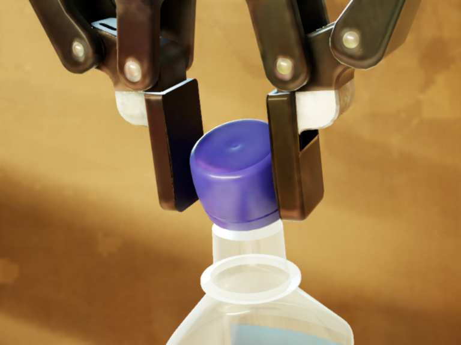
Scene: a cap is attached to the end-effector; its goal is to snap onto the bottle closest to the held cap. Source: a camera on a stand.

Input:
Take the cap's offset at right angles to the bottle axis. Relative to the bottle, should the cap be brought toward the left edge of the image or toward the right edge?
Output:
It should be brought toward the left edge.
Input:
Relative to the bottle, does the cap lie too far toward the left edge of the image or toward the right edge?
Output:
It lies too far toward the right edge.
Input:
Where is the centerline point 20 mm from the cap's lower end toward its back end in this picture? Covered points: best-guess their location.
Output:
(236, 150)
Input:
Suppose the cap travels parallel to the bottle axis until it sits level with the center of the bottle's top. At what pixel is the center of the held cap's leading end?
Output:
(253, 226)
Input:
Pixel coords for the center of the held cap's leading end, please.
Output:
(251, 199)
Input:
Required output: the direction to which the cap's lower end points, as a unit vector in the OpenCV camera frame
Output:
[0.24, 0.75, 0.61]
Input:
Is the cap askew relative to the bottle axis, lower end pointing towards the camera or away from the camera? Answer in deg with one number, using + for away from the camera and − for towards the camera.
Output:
20
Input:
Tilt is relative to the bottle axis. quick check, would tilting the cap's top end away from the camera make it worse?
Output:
no
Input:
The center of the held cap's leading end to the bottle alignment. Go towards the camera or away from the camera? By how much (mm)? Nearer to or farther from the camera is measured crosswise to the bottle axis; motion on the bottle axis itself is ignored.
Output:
away, 0.8 mm
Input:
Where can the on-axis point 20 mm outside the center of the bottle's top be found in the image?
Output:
(243, 167)
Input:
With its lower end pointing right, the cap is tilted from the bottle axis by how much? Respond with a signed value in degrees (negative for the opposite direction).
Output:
10
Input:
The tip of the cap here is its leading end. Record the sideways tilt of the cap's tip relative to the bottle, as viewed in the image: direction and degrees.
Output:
Right, 10°
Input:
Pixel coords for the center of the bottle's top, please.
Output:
(247, 225)
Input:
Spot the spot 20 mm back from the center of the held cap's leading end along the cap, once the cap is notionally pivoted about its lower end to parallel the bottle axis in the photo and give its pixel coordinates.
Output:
(247, 138)
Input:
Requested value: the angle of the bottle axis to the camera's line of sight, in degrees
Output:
67°
